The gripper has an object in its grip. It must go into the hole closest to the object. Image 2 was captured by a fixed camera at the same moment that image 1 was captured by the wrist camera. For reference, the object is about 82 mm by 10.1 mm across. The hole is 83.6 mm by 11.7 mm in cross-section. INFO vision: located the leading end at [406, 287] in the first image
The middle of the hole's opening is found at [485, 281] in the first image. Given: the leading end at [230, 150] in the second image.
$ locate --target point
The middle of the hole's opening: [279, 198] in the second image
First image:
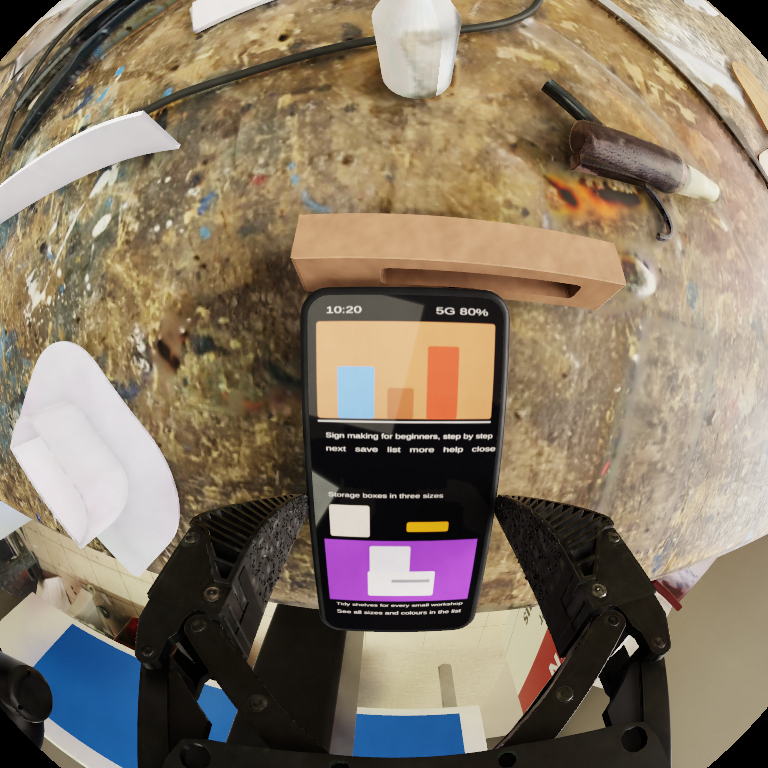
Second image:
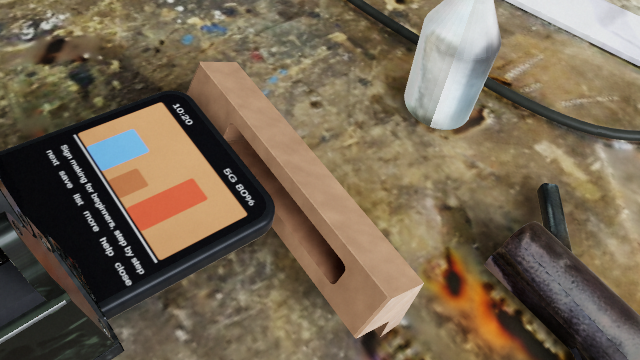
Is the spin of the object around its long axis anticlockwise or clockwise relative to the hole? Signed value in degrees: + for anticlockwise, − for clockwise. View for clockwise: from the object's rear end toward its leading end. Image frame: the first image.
0

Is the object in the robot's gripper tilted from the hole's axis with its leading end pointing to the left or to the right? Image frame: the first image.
Right

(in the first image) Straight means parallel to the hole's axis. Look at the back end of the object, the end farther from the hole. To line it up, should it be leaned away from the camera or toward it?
Toward it
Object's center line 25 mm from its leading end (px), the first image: [405, 351]
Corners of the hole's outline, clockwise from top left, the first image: [379, 267], [583, 286], [570, 298], [380, 283]
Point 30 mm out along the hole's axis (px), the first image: [491, 353]
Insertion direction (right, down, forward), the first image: [0.04, -0.97, 0.25]
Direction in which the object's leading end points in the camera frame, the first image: [0.01, -0.99, -0.15]
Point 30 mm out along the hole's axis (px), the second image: [219, 211]
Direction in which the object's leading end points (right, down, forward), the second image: [0.78, -0.41, 0.47]
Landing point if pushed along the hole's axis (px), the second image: [236, 149]
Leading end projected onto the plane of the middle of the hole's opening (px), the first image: [406, 279]

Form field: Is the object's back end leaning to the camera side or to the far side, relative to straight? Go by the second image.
The back end leans 17° to the far side.

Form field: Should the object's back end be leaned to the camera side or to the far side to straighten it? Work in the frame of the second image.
The back end should be leaned 17° to the camera side.
